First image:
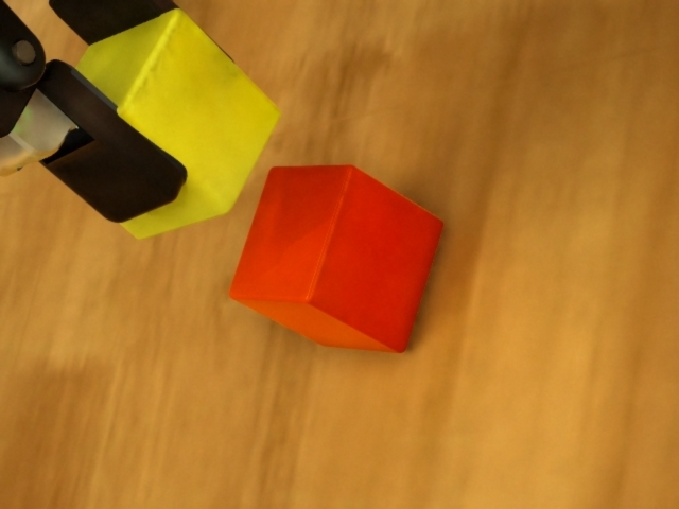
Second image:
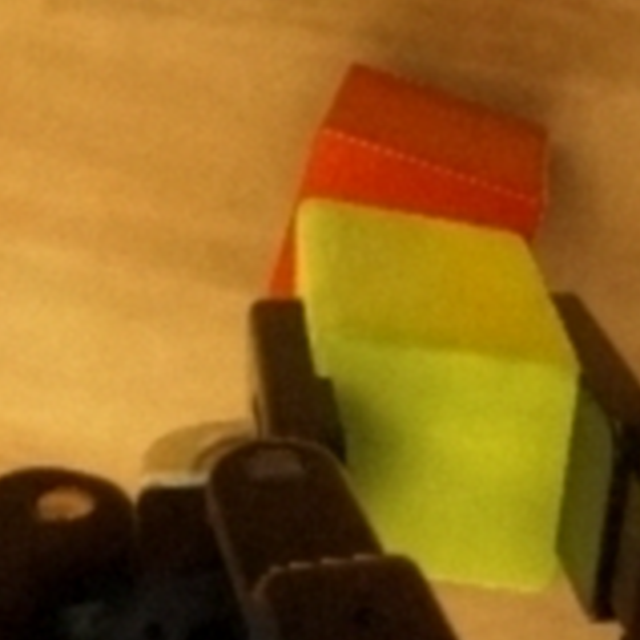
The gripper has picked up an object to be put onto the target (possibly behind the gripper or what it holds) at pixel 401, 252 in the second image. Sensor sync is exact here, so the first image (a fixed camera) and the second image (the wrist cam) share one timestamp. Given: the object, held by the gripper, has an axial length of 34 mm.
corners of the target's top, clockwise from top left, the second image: (318, 121), (548, 201), (478, 377), (262, 301)
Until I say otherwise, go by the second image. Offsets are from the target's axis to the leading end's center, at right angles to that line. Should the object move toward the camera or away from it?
away
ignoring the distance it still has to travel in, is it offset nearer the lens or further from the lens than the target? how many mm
nearer the lens, 1.8 mm
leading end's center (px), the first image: (210, 177)
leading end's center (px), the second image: (407, 318)
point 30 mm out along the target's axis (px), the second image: (374, 349)
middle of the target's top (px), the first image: (287, 231)
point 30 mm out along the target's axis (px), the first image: (189, 176)
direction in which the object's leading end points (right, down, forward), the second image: [0.02, -0.47, 0.88]
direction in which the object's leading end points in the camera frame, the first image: [0.60, 0.59, 0.54]
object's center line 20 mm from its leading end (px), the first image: (149, 118)
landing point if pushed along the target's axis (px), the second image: (425, 246)
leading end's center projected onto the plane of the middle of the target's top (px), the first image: (285, 219)
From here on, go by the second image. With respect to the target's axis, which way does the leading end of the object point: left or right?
left
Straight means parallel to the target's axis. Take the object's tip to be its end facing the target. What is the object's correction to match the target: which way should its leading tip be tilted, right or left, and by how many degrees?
Right, 14 degrees
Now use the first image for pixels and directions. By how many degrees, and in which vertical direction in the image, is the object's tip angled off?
13° down
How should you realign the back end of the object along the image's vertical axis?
Tilt it down
